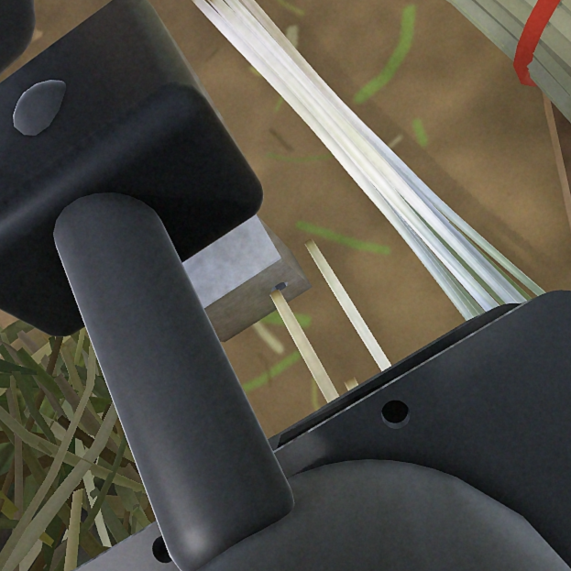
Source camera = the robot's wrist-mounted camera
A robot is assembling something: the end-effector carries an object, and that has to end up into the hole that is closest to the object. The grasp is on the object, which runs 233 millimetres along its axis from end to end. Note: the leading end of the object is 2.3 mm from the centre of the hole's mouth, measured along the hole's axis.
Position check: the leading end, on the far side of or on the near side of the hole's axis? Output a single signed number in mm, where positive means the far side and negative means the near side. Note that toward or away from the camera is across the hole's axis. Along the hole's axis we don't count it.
-4.5

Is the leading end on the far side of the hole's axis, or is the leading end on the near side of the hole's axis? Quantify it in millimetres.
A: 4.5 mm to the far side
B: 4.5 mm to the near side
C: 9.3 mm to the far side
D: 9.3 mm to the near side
B

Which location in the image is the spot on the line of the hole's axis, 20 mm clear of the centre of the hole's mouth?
[303, 329]

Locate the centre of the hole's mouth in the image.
[279, 287]

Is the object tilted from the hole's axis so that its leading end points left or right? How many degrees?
left, 1°

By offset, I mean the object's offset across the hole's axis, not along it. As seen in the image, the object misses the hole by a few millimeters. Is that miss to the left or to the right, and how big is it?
To the left, 2.7 mm

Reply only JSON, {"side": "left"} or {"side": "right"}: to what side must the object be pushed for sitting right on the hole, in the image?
{"side": "right"}

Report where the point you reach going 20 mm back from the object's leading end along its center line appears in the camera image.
[299, 335]

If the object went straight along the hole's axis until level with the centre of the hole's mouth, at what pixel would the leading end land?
[271, 287]

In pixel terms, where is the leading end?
[274, 292]
